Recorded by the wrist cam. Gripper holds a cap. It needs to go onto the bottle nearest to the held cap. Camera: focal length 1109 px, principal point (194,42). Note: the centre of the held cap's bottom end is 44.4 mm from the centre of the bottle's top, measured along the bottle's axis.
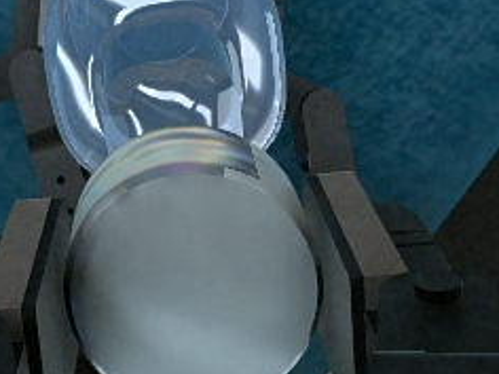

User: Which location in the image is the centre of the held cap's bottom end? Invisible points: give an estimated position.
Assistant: (189,238)
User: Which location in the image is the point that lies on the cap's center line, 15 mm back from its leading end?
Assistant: (194,283)
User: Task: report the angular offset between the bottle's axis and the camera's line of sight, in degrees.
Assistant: 24 deg
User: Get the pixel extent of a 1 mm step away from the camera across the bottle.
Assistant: 5.0
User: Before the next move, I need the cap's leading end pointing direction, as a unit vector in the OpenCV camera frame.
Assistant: [-0.04, -0.22, 0.97]
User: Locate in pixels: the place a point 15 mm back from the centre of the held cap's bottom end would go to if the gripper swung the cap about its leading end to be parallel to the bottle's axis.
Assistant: (197,295)
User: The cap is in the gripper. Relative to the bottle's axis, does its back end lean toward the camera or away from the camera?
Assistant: Toward
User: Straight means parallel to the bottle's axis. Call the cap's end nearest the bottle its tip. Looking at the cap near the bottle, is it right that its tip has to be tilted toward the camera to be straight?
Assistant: Yes
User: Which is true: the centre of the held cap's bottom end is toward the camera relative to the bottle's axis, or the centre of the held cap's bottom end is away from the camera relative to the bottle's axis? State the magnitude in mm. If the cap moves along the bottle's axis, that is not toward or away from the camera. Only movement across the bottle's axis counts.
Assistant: Toward, 1.7 mm
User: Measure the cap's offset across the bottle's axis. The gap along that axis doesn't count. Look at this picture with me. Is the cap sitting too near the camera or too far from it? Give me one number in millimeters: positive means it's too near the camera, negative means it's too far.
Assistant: +1.7 mm
